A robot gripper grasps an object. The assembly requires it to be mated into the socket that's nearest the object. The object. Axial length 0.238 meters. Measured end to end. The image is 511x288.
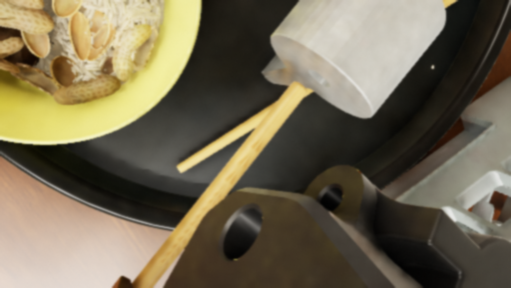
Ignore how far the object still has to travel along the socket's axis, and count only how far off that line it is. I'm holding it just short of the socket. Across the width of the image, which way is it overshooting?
To the left.
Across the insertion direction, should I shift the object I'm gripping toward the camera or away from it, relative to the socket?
I should shift it toward the camera.
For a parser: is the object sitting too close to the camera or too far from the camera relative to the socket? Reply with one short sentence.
It is too far from the camera.
